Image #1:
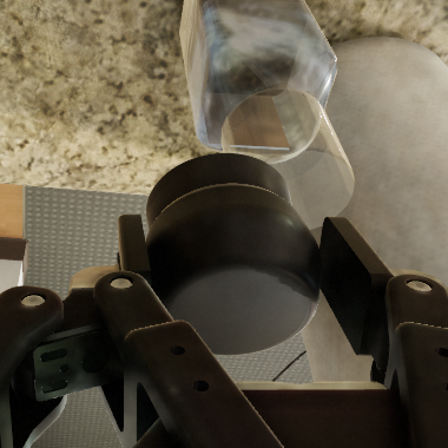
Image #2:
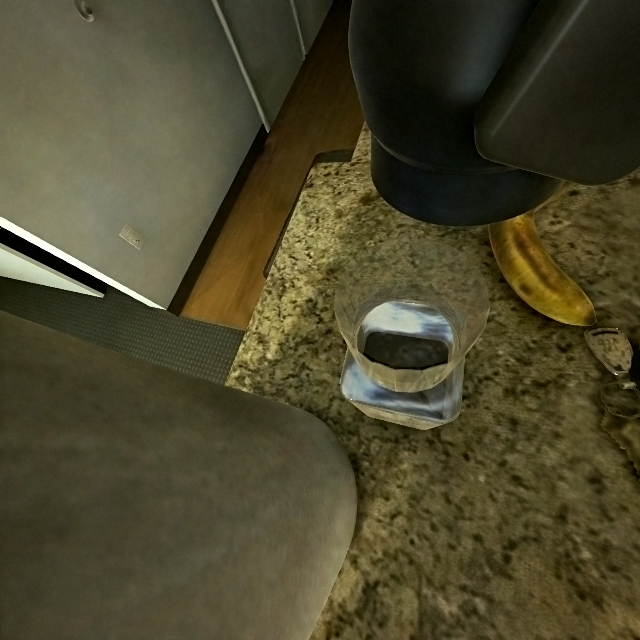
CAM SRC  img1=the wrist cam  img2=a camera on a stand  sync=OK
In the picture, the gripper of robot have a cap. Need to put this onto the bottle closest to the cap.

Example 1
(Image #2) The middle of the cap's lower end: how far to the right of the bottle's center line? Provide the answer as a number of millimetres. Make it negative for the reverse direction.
+8.4
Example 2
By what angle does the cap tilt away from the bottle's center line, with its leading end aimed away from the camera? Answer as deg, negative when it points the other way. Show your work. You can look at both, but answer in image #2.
If it were straight, the cap would be seen about 52° from end-on
It's seen about 52° from end-on
Its rear end leans 52 - 52 = 0°
=> 0
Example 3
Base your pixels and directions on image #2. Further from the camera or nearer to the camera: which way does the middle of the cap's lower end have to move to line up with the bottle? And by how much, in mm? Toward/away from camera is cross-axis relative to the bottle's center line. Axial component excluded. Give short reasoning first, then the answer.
Image #2: leading end at (462, 154), bottle at (405, 295)
Image #1: leading end at (217, 209), bottle at (294, 195)
Let g be the gap along the axis, d the offset away from image #2's camera, and s the offset to the right in image #2
s ≈ 8.4 mm
In image #2 it looks 37.2 mm out along the axis: 0.47 g + 0.88 d - 0.09 s = 37.2
In image #1 it looks -3.1 mm out along the axis: 0.72 g - 0.34 d - 0.61 s = -3.1
Solving: g = 18.5 mm, d = 33.2 mm
=> nearer, 33.2 mm
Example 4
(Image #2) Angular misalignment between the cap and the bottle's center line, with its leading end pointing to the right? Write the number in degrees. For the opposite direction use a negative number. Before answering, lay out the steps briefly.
Leading end at (462, 154)
20 mm back along its center line: (486, 60)
If it were straight, that would be at (484, 61)
The difference has a component of 3.0 px to the right
At about 5.8 px/mm, that's 3.0 / 5.8 = 0.5 mm
Its rear end leans asin(0.5 / 20) = 1° that way, so its leading end points to the left
=> -1
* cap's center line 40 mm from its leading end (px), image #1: (236, 307)
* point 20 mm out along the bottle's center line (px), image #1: (307, 235)
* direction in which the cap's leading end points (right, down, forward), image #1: [0.00, -0.64, 0.77]
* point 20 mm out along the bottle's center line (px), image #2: (408, 254)
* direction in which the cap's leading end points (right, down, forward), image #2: [0.23, 0.38, 0.90]
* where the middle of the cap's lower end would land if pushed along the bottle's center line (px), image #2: (450, 208)
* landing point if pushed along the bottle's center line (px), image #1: (210, 172)
